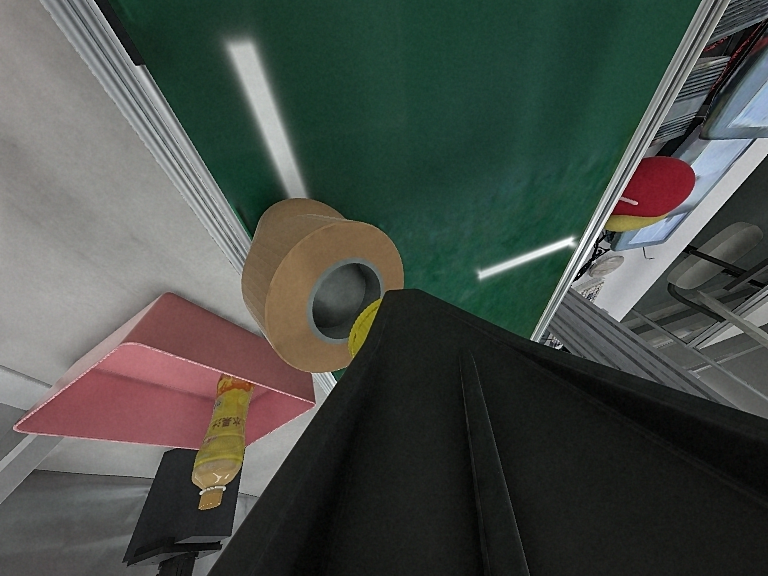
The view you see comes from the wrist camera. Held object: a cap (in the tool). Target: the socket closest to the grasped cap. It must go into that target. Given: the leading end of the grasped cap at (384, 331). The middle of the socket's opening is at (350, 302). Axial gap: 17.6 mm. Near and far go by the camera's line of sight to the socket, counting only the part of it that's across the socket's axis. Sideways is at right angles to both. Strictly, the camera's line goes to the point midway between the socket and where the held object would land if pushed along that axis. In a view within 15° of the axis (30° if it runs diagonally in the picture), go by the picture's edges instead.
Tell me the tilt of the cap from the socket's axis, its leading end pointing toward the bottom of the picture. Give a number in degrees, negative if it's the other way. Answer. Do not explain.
-7

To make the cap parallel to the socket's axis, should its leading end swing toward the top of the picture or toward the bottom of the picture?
Down

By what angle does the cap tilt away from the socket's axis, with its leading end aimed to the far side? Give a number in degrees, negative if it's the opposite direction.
3

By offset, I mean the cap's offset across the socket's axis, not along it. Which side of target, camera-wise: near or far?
Far.

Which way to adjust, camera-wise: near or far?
Near.
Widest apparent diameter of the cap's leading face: 82 px
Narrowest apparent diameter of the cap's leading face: 54 px
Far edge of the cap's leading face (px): (404, 344)
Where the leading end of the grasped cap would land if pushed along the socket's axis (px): (358, 314)
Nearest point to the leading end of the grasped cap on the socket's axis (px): (377, 318)
